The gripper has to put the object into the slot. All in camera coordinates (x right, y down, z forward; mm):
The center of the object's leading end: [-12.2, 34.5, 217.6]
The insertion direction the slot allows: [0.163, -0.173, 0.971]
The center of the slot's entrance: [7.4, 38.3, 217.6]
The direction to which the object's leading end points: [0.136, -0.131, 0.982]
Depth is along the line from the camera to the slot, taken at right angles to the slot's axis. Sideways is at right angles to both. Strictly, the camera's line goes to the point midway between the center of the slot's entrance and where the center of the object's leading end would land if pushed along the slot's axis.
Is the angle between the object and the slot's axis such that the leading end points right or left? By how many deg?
0°
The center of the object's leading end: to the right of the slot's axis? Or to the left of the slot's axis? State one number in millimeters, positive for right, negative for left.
-19.1
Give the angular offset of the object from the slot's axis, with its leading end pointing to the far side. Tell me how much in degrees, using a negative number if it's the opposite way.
3
